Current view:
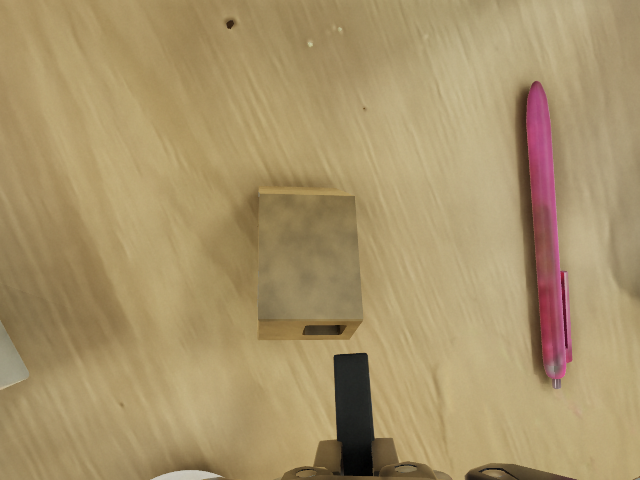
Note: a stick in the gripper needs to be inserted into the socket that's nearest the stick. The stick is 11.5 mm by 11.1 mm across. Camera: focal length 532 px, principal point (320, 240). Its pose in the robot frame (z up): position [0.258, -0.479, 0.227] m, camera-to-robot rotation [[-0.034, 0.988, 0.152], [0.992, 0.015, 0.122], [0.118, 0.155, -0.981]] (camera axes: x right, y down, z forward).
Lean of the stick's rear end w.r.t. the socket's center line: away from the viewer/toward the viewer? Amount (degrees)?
toward, 6°

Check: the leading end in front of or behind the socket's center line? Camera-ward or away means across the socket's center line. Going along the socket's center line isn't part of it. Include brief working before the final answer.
Leading end at (351, 357), socket at (323, 330)
Gap along the axis ≈ 8.3 mm
Pushed straight in, it lands at (349, 332)
Its miss has a component of 3.5 px away from the viewer
Scale that way ≈ 0.73 px/mm
Offset = 3.5 / 0.73 = 4.8 mm
Answer: behind

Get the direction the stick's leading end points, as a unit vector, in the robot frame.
[-0.79, 0.01, -0.62]

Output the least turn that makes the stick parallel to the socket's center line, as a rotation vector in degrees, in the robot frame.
[0, 5, 1]

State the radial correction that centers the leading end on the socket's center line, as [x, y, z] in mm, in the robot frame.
[-1.9, -9.2, 2.9]

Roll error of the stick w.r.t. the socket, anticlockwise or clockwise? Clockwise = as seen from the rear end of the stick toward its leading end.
anticlockwise

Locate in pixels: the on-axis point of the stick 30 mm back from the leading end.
(357, 454)

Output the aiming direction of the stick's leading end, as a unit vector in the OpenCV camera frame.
[-0.03, -0.87, 0.49]

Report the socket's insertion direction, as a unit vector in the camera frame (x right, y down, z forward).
[-0.04, -0.92, 0.40]

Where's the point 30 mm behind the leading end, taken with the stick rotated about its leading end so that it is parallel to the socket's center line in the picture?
(356, 455)
